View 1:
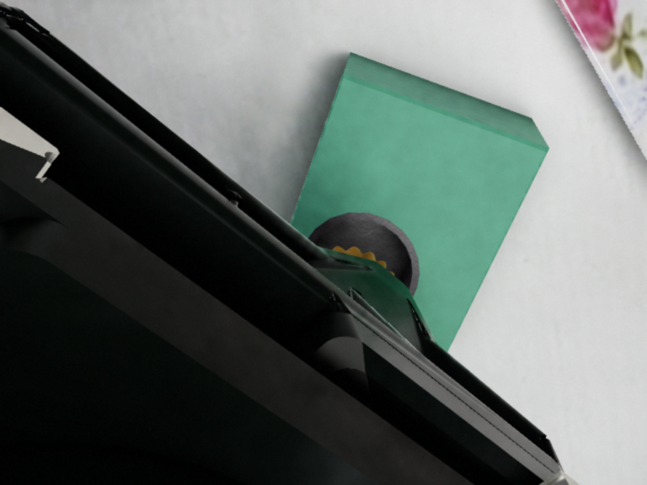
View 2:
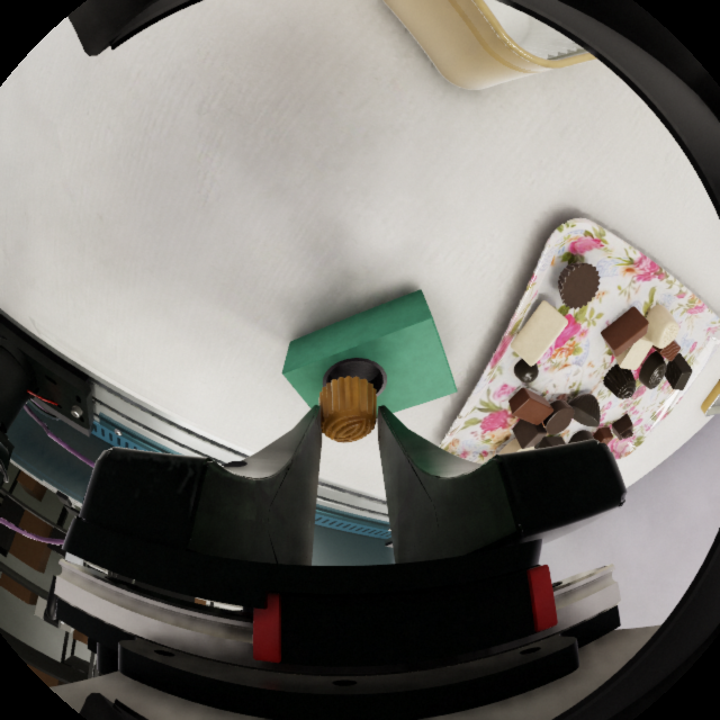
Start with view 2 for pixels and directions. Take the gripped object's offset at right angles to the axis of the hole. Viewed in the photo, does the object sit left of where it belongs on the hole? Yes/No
Yes
